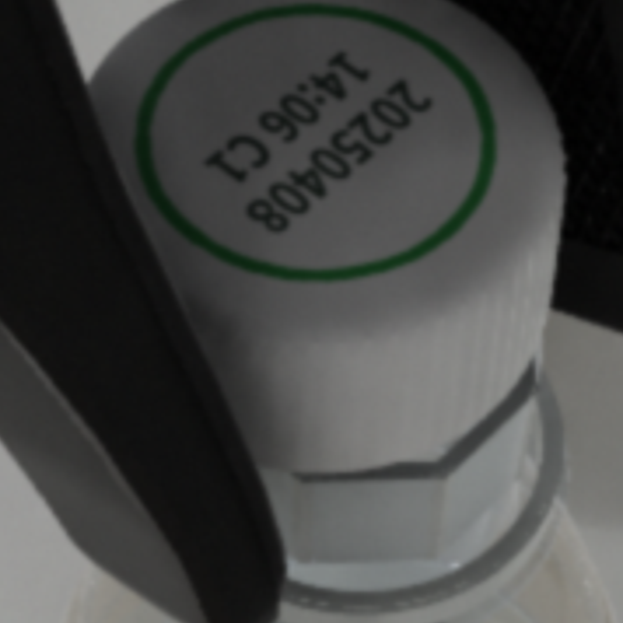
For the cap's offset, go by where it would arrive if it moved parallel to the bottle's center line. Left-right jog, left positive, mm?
-3.3 mm
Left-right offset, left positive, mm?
3.3 mm
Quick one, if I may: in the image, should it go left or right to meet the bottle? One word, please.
right
